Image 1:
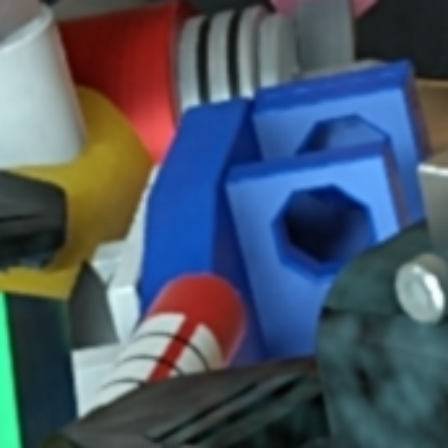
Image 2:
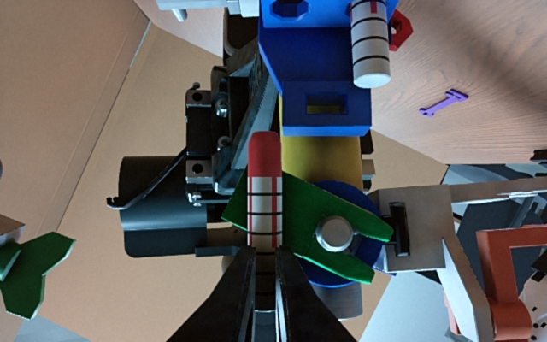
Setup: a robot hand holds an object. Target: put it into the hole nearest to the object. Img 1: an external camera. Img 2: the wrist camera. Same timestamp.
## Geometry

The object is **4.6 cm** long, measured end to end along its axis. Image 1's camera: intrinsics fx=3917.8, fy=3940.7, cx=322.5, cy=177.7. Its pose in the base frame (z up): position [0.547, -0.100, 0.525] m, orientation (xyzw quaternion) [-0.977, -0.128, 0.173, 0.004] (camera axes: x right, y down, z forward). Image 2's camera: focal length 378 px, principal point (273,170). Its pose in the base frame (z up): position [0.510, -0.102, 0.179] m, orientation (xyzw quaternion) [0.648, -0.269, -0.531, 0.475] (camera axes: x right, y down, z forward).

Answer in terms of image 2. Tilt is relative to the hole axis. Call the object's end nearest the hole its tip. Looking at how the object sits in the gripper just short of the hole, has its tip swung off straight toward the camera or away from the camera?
Its tip has swung 6° toward the camera.
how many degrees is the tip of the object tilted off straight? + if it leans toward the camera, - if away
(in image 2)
+6°
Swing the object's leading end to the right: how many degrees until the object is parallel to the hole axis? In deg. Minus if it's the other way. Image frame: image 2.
0
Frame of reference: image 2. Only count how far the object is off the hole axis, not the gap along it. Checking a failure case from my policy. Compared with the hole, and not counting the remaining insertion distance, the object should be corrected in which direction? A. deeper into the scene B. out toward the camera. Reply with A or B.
B
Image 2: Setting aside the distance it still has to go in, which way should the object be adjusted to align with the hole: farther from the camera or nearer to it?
Nearer
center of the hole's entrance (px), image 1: (324,234)
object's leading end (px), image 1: (208,305)
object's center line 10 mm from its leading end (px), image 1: (181,348)
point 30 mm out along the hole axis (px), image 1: (288,353)
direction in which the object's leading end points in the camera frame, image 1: [0.23, -0.38, 0.90]
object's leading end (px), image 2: (264,132)
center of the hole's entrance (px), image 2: (290,9)
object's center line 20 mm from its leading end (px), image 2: (264,207)
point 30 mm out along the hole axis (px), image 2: (291,119)
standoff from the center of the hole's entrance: 31.6 mm
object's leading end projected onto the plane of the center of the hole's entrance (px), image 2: (264,22)
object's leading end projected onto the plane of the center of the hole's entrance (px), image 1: (252,182)
